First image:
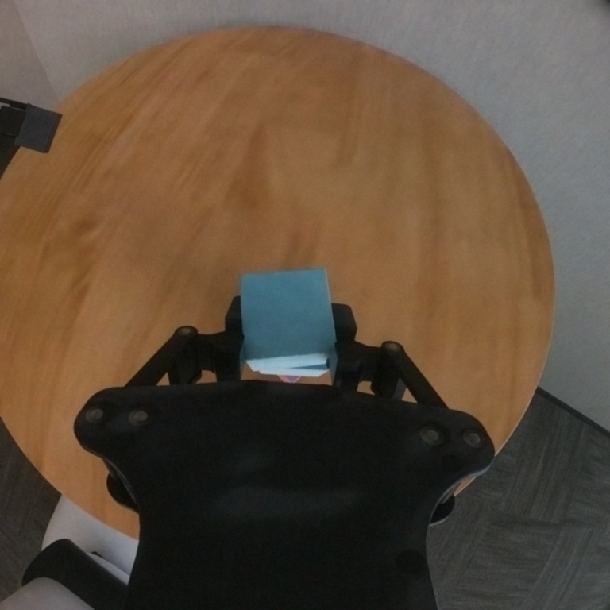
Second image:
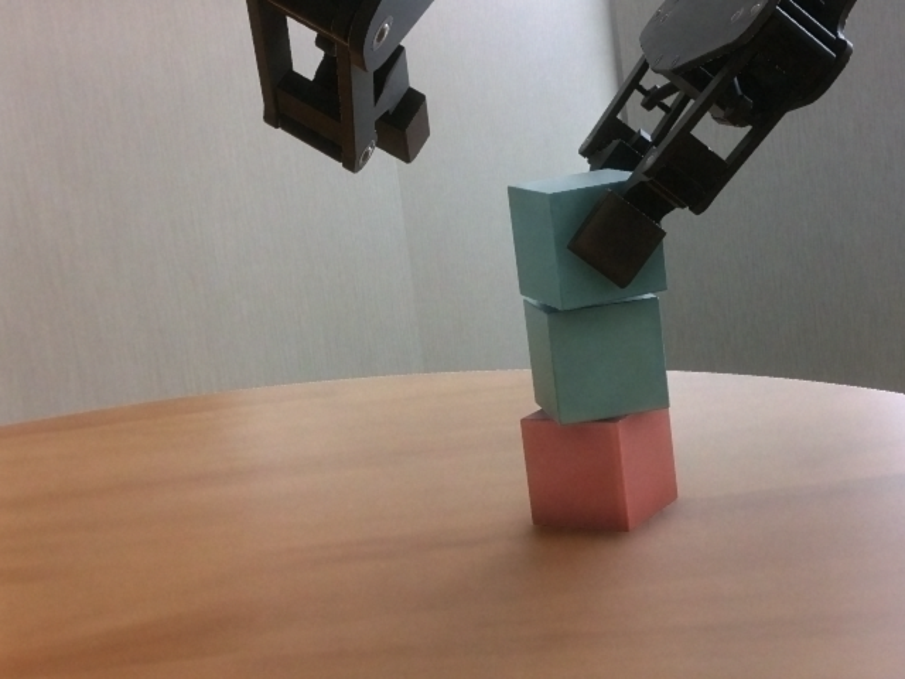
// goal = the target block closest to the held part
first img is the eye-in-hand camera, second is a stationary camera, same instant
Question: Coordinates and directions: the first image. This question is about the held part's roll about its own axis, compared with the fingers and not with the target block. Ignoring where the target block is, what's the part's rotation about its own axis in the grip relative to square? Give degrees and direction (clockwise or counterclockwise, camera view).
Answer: 10.1° counterclockwise
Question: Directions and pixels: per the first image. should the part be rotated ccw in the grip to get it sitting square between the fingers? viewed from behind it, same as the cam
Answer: no
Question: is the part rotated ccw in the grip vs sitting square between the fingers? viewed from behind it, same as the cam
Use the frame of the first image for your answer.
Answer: yes
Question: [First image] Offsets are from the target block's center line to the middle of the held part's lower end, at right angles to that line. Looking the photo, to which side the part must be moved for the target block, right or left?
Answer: Right
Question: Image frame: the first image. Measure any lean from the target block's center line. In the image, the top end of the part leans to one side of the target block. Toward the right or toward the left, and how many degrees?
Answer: Toward the left, 1.8°
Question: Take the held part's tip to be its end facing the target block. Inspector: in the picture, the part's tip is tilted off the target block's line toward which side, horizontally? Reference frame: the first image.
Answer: Right
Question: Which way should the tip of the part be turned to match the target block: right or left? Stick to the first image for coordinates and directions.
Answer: Left
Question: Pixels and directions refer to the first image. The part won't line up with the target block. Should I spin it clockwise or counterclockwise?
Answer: Spin it 9.0° clockwise.
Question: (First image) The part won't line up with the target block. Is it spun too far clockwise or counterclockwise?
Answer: It's spun 9.0° too far counterclockwise.
